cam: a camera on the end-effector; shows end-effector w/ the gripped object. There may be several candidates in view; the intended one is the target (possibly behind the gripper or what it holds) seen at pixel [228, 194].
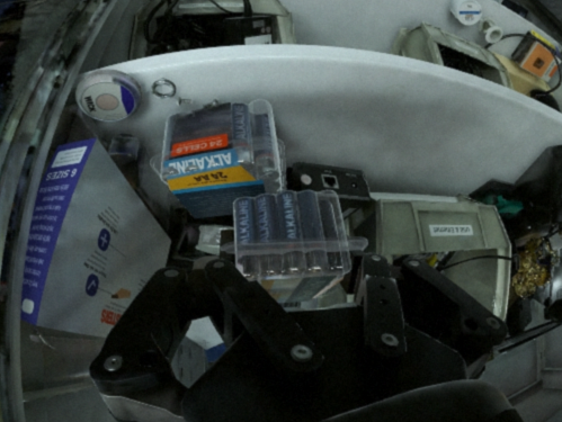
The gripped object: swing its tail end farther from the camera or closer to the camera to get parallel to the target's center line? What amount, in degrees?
5 degrees farther
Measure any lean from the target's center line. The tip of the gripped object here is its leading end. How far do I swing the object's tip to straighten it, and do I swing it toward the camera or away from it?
5°, toward the camera
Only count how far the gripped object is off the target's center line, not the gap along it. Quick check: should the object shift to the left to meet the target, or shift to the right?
It should shift to the left.
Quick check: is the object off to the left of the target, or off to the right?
It's off to the right.
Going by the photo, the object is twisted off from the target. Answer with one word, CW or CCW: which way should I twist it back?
CCW
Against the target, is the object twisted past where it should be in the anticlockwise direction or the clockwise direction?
clockwise
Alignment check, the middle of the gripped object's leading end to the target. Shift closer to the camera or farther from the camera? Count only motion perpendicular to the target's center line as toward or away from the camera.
Farther
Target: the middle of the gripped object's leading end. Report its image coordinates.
(280, 218)
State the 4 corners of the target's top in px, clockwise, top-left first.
(157, 177), (278, 158), (282, 209), (194, 220)
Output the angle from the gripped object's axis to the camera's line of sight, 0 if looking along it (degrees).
63
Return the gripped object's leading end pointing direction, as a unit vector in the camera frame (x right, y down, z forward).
[-0.04, -0.93, 0.37]
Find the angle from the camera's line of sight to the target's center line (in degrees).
63
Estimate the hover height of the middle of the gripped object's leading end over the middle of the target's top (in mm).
26.6
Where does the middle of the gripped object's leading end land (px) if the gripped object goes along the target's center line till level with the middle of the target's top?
(276, 180)
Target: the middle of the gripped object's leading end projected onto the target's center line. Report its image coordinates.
(229, 231)
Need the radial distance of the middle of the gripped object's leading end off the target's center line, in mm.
35.2
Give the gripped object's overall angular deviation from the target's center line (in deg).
5
